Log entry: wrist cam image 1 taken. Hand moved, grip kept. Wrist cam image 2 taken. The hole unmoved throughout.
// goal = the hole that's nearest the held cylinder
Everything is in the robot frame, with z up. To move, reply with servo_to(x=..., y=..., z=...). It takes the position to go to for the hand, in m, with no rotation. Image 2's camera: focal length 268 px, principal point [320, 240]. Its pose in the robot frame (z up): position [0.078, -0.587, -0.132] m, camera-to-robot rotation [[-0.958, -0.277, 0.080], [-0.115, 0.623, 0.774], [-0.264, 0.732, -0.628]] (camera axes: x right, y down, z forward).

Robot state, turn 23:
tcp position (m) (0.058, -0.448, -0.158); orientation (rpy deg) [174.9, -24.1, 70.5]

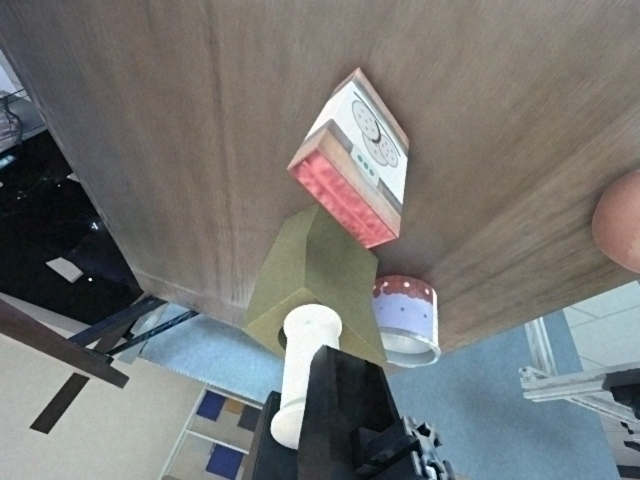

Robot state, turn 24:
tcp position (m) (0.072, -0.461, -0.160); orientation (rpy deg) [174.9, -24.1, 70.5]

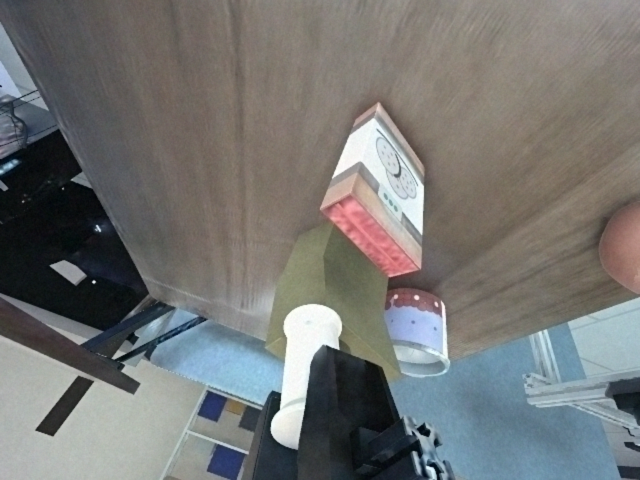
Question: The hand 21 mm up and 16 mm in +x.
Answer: servo_to(x=0.088, y=-0.461, z=-0.139)

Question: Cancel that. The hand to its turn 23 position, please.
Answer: servo_to(x=0.058, y=-0.448, z=-0.158)
